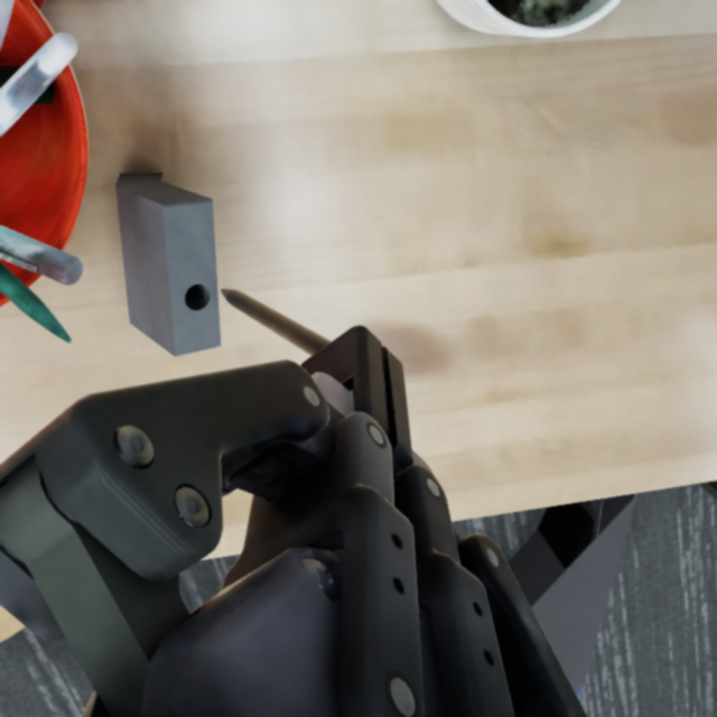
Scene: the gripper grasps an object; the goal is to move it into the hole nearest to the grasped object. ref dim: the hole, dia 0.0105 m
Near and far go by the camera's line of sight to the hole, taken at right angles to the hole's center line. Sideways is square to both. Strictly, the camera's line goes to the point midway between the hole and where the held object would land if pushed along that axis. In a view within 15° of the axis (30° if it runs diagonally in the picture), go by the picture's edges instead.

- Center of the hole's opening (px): (197, 297)
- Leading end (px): (222, 290)
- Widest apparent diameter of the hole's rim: 27 px
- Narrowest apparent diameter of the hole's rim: 24 px
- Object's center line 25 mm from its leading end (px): (238, 299)
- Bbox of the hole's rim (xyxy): [184, 284, 209, 310]
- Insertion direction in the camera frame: [-0.58, -0.31, 0.75]
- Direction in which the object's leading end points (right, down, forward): [-0.38, -0.21, 0.90]
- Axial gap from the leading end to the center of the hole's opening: 2.4 mm
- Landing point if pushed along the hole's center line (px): (219, 289)
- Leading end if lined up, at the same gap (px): (200, 298)

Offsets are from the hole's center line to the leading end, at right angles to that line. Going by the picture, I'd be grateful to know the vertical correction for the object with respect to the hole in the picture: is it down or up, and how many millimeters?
Down, 7.1 mm

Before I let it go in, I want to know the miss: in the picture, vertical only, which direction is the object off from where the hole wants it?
Up

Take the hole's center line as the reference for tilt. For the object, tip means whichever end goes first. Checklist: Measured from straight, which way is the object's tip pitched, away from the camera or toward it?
The tip is pitched 15° away from the camera.

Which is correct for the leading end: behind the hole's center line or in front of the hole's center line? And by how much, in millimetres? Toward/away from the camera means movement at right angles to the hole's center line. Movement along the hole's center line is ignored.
6.9 mm behind

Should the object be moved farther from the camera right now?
No
